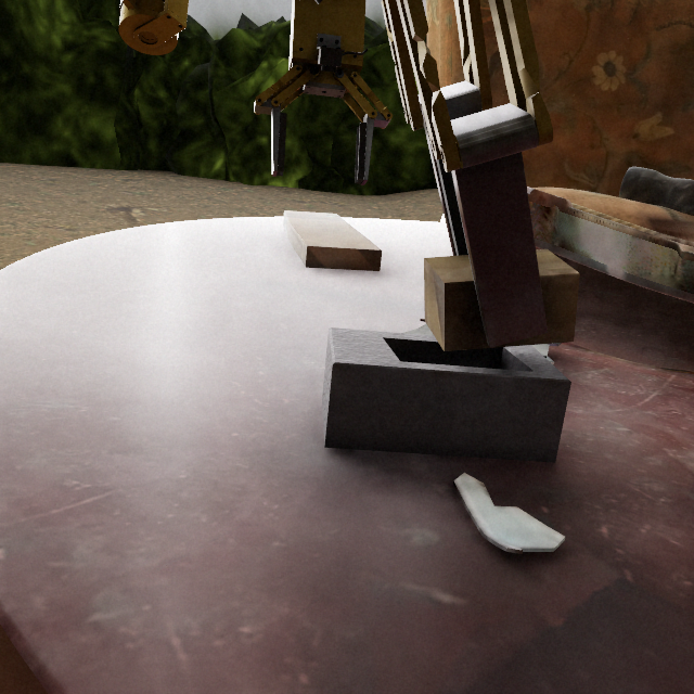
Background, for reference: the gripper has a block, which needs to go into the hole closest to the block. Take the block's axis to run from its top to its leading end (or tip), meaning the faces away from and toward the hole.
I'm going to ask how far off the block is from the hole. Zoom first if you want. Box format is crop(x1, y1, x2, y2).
crop(240, 150, 660, 570)
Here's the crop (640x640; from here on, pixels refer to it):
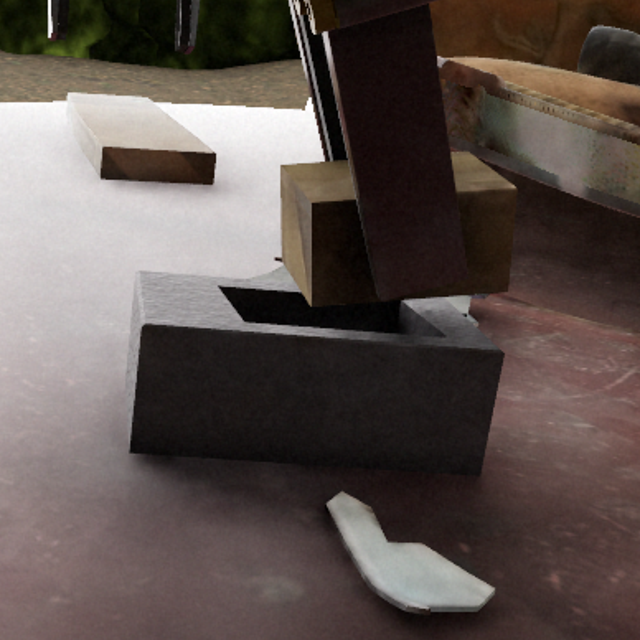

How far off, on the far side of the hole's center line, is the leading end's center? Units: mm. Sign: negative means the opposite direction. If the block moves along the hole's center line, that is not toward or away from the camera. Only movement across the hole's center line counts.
+11.7

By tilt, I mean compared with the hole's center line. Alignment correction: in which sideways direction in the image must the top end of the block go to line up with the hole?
Right

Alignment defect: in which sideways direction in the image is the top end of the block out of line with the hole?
Left
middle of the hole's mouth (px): (327, 310)

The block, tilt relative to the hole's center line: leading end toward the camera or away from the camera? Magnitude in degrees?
away, 12°

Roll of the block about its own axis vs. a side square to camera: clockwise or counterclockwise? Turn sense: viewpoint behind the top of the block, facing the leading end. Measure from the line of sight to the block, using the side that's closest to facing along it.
counterclockwise
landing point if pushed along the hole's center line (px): (384, 307)
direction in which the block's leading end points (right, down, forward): [0.06, 0.90, 0.44]
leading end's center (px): (389, 276)
